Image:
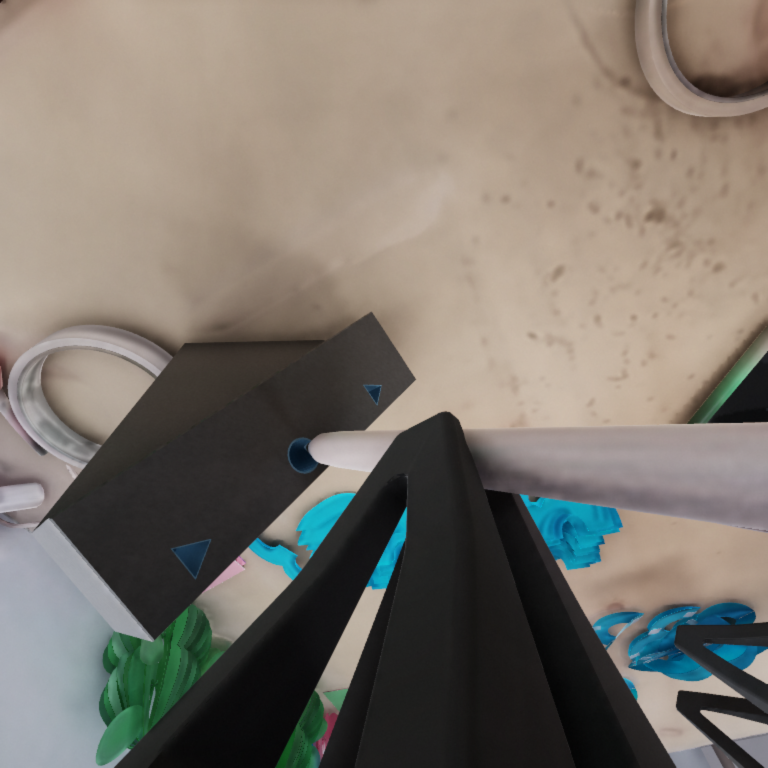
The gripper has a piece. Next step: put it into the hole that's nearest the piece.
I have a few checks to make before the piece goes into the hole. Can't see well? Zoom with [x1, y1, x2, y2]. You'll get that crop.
[260, 380, 390, 510]
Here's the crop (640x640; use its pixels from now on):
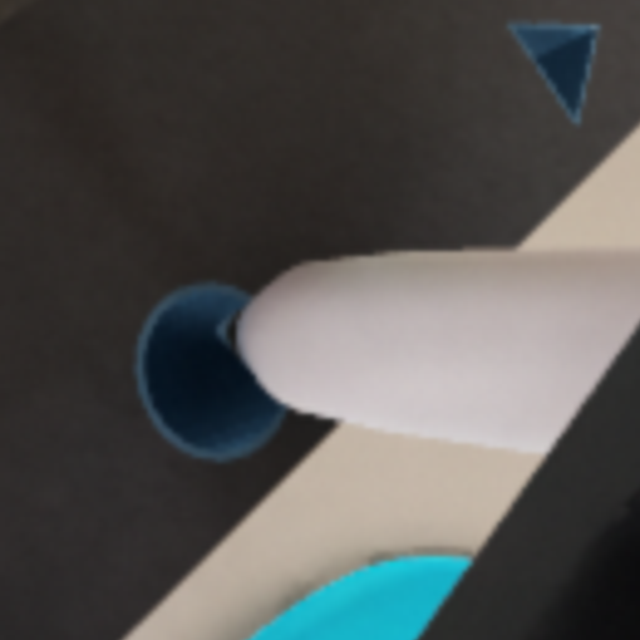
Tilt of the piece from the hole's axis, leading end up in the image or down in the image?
Up
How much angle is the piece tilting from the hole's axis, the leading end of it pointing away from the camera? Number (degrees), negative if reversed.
15
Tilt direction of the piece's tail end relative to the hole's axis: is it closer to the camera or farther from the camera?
Closer
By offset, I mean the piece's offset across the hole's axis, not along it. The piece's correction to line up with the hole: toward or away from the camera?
Toward
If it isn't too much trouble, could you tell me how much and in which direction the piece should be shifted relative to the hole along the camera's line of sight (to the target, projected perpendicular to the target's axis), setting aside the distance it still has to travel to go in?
1 mm toward the camera
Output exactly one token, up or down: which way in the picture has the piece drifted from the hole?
up
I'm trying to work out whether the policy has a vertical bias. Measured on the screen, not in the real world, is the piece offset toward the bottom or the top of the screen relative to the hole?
Top
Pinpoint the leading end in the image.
(224, 330)
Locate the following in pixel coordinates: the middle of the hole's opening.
(216, 370)
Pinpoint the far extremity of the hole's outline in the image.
(279, 344)
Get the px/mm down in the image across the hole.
14.0
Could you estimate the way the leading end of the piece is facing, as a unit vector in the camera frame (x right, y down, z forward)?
[-0.52, 0.10, 0.85]
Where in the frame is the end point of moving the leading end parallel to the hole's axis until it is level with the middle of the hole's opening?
(211, 335)
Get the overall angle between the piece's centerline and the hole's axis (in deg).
18
